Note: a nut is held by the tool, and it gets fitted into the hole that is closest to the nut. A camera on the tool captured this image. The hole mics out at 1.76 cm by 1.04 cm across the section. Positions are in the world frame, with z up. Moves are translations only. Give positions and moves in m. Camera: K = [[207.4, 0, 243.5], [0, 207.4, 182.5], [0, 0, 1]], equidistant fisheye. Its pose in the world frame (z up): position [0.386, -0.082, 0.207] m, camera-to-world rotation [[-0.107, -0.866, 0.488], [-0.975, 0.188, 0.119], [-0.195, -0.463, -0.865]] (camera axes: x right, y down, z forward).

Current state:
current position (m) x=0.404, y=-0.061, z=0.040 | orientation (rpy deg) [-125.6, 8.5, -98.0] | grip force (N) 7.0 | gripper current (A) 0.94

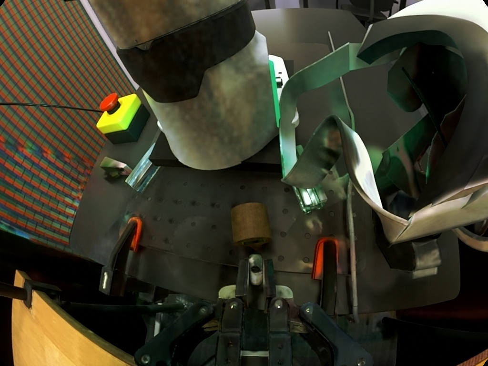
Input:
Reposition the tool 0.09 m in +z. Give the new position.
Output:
x=0.404, y=-0.061, z=0.130
